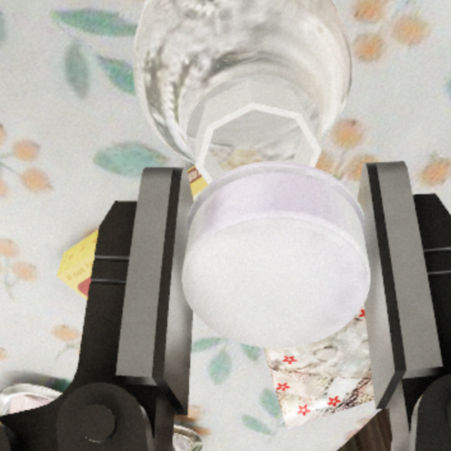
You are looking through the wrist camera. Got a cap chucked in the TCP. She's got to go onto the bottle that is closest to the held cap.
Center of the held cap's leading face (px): (276,235)
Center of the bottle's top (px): (258,158)
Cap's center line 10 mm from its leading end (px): (276,274)
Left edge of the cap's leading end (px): (188,244)
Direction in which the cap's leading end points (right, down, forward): [-0.05, -0.44, 0.90]
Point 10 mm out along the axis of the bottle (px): (263,186)
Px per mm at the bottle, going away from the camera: 4.1
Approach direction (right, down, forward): [-0.16, -0.44, 0.89]
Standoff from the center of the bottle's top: 23.1 mm
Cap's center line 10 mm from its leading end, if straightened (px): (283,274)
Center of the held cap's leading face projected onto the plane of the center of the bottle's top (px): (263,164)

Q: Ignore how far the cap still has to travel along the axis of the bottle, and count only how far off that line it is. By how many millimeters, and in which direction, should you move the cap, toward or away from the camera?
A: 1.6 mm toward the camera

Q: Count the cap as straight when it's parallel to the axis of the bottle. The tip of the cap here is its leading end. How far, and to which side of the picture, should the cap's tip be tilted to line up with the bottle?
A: 6° to the left
